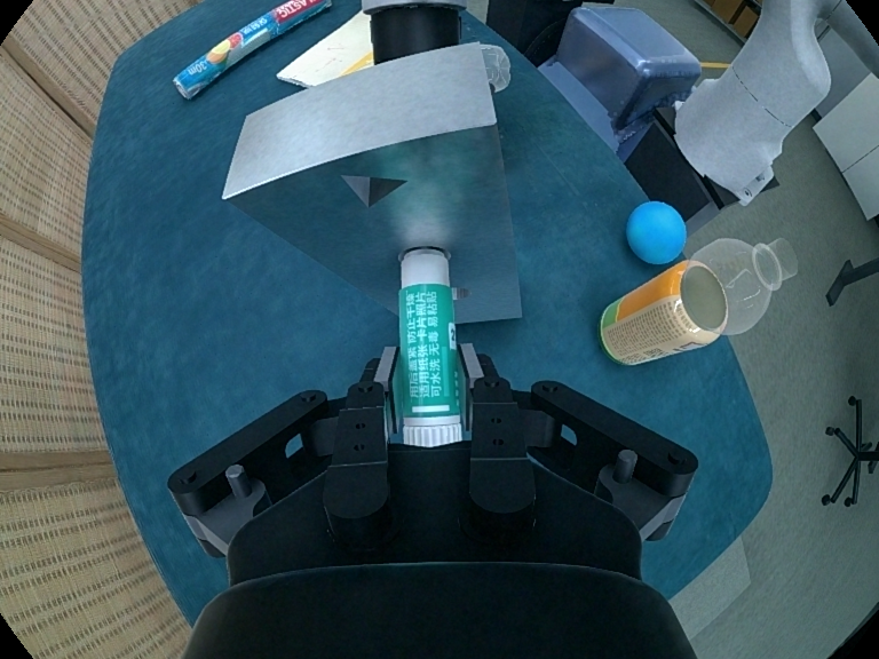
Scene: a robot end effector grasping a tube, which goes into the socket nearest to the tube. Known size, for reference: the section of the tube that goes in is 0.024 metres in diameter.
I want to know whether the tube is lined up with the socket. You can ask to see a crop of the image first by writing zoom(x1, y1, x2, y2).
zoom(290, 210, 560, 480)
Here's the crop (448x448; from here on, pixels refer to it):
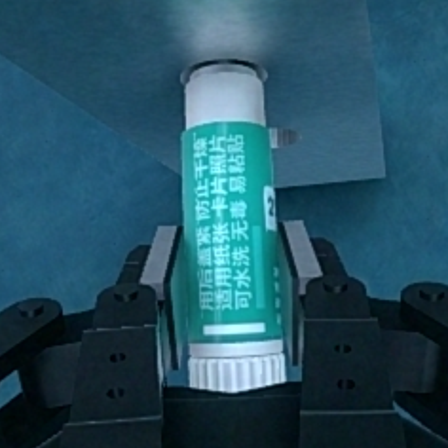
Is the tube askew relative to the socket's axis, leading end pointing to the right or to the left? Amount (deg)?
0°
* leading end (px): x=223, y=77
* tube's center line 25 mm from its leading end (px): x=227, y=163
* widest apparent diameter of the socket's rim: 87 px
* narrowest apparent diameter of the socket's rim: 35 px
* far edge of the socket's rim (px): x=224, y=94
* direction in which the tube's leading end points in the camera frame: [-0.05, -0.98, 0.19]
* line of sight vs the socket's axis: 66°
